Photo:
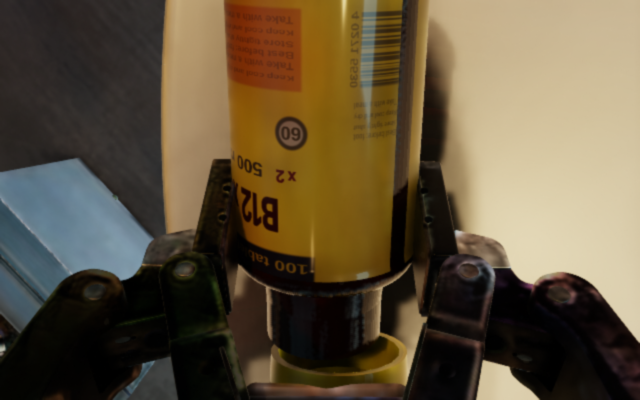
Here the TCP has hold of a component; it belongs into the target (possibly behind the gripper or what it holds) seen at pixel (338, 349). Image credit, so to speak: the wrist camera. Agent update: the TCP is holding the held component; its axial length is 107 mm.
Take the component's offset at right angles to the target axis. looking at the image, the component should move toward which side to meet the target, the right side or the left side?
the right side
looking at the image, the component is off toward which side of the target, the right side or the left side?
the left side
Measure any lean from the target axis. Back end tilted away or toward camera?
toward
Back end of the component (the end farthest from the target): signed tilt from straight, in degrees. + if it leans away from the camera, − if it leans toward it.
-13°
